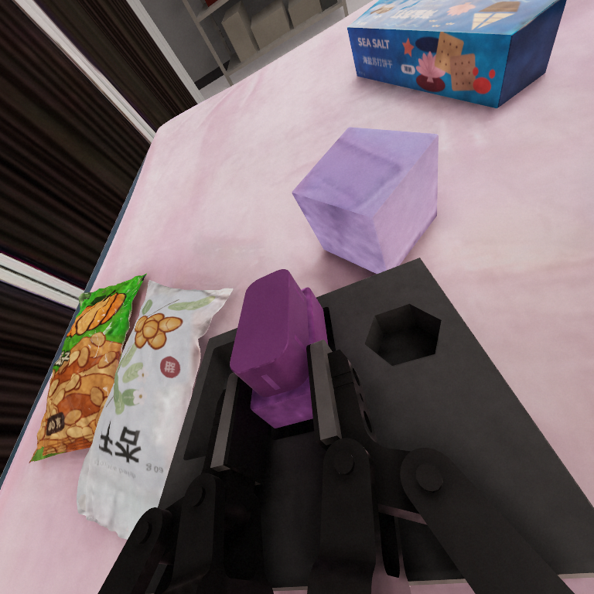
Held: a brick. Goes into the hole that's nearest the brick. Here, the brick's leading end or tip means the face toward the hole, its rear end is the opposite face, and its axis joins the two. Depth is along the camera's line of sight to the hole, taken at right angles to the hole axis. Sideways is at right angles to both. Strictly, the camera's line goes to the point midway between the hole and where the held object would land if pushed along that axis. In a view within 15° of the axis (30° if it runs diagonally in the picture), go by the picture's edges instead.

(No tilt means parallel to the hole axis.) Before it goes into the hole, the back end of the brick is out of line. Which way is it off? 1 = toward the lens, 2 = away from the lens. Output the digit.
2
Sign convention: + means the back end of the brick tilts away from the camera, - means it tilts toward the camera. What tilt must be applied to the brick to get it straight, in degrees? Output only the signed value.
-2
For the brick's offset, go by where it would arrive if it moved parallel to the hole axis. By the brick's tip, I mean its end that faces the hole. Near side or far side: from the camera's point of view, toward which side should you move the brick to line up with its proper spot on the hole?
Near side
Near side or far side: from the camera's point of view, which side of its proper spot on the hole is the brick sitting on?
Far side
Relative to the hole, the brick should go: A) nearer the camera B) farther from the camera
A
